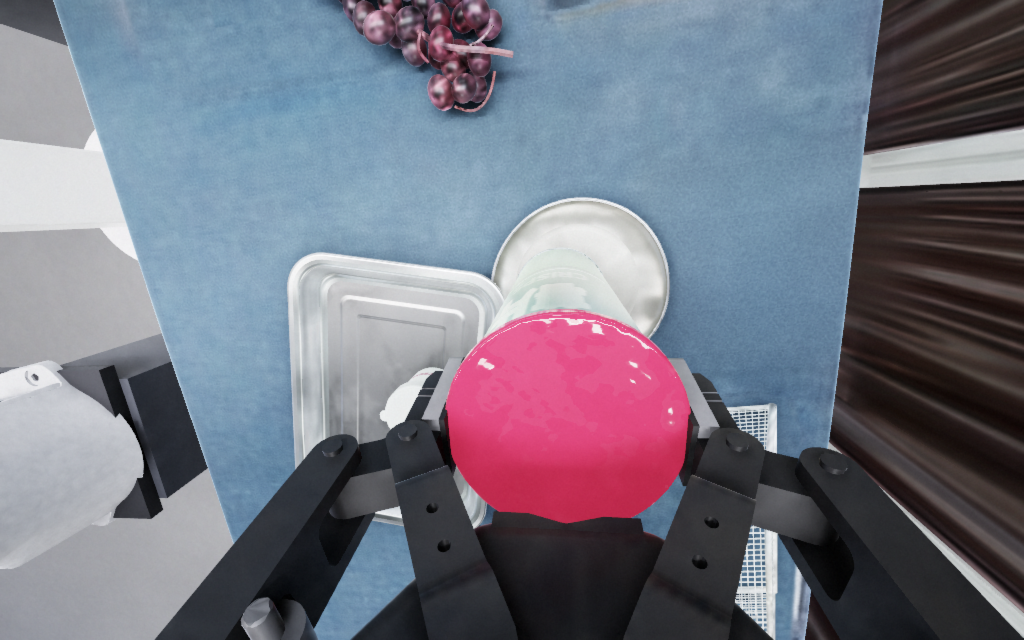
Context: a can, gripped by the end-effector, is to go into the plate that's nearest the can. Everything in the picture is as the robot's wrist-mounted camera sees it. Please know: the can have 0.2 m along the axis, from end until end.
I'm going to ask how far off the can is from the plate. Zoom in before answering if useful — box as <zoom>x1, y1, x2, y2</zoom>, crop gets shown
<zoom>400, 110, 790, 500</zoom>
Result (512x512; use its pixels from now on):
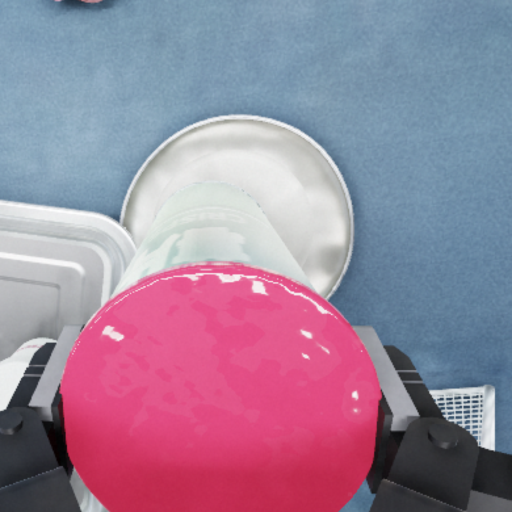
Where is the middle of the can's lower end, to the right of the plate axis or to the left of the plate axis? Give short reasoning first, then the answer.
Leading end at [209, 240], plate at [234, 236]
Gap along the axis ≈ 9.4 mm
Pushed straight in, it lands at [209, 237]
Its miss has a component of 24.6 px to the left
Scale that way ≈ 1.7 px/mm
Offset = 24.6 / 1.7 = 14.5 mm
=> left
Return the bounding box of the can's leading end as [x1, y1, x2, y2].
[150, 180, 270, 297]
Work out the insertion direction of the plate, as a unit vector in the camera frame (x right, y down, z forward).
[0.11, -0.26, 0.96]
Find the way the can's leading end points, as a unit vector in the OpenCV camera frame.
[0.11, -0.26, 0.96]
